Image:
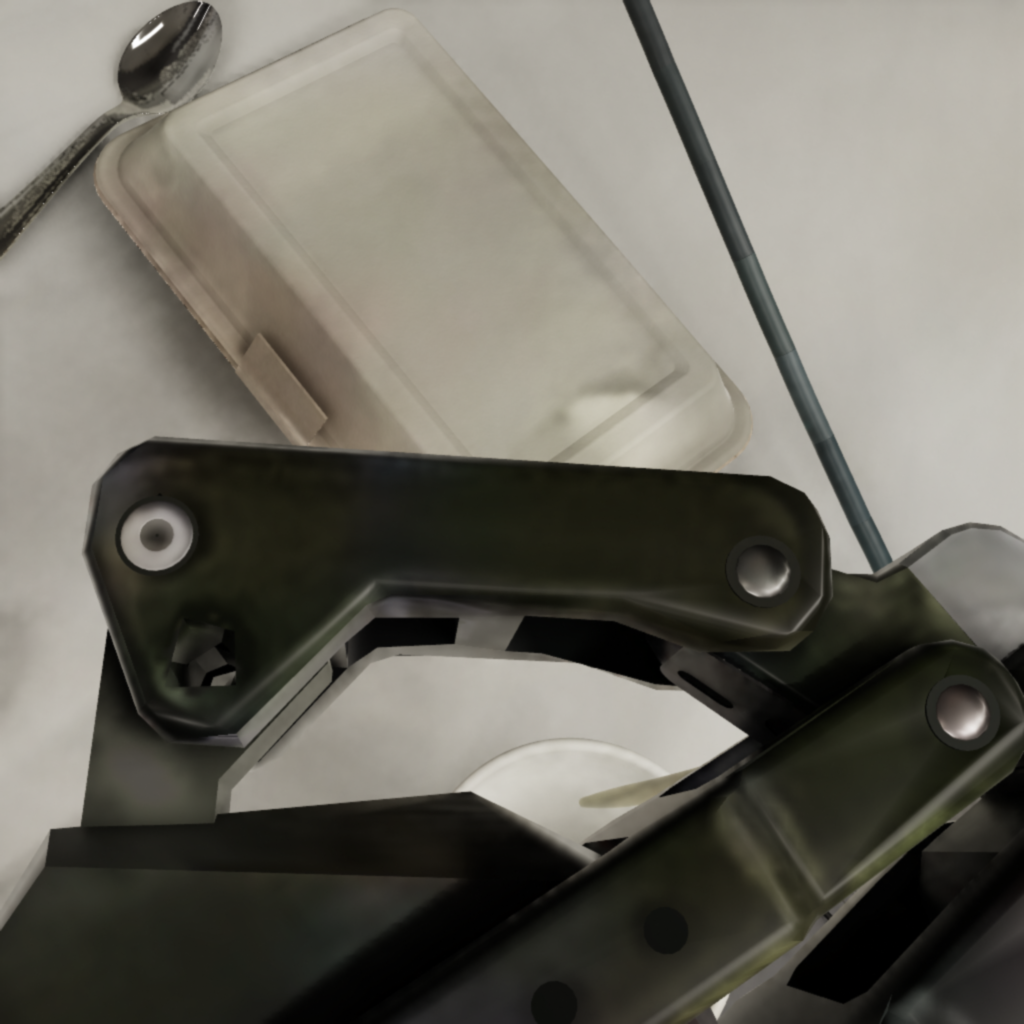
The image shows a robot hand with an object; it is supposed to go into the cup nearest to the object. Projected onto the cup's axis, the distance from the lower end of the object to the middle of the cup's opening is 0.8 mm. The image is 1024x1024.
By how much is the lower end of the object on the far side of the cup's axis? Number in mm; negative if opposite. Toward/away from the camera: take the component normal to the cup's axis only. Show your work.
Leading end at (583, 802), cup at (580, 910)
Gap along the axis ≈ 0.8 mm
Pushed straight in, it lands at (582, 803)
Its miss has a component of 27.2 px further from the camera
Scale that way ≈ 3.68 px/mm
Offset = 27.2 / 3.68 = 7.4 mm
Answer: 7.4
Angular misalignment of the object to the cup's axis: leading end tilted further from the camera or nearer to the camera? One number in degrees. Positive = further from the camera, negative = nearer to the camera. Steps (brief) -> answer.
If it were straight, the object would be seen about 17° from end-on
It's seen about 17° from end-on
Its back end leans 17 - 17 = 0°
Answer: 0
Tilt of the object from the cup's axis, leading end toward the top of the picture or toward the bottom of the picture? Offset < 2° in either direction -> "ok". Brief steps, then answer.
Leading end at (583, 802)
50 mm back along its center line: (645, 781)
If it were straight, that would be at (642, 779)
The difference has a component of 3.2 px toward the bottom of the picture
At about 4.59 px/mm, that's 3.2 / 4.59 = 0.7 mm
Its back end leans asin(0.7 / 50) = 1° that way, so its leading end points toward the top of the picture
Answer: ok
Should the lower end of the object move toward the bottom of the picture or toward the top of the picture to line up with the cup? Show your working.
Leading end at (583, 802), cup at (580, 910)
Gap along the axis ≈ 0.8 mm
Pushed straight in, it lands at (582, 803)
Its miss has a component of 103.4 px toward the top of the picture
Scale that way ≈ 4.0 px/mm
Offset = 103.4 / 4.0 = 25.8 mm
Answer: down
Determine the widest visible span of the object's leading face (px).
11
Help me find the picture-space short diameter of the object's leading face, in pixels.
10
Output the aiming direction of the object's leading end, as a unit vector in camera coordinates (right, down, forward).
[-0.22, 0.33, 0.92]
